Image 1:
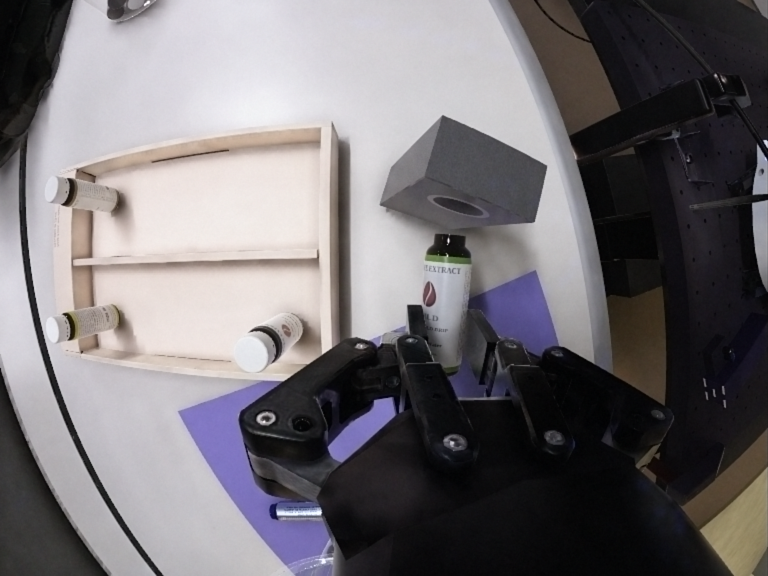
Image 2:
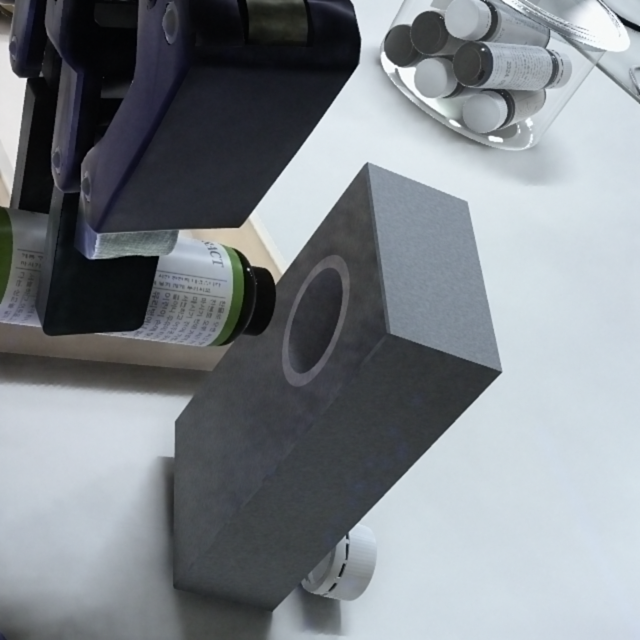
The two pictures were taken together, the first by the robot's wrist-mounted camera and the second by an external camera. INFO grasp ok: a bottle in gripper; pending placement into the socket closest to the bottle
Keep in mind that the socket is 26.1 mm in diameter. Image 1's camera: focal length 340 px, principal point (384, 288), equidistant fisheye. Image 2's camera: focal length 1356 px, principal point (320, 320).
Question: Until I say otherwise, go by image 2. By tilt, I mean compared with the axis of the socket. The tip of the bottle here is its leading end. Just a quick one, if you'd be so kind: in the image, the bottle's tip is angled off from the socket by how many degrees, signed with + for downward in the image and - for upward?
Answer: -9°
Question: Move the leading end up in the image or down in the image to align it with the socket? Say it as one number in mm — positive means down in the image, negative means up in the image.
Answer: -0.1
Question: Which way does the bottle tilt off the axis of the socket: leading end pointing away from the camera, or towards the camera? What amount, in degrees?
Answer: Away, 10 degrees
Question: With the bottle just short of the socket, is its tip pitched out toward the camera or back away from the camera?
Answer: Back away from the camera
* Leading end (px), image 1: (450, 235)
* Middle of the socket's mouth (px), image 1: (458, 206)
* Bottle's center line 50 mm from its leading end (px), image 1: (441, 334)
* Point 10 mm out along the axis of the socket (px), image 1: (452, 225)
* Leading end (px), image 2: (257, 301)
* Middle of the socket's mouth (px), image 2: (314, 320)
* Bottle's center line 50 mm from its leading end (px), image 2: (55, 271)
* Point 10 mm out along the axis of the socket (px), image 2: (277, 307)
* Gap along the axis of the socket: 15.0 mm
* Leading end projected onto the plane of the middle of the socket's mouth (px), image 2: (314, 320)
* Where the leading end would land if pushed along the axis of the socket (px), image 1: (458, 206)
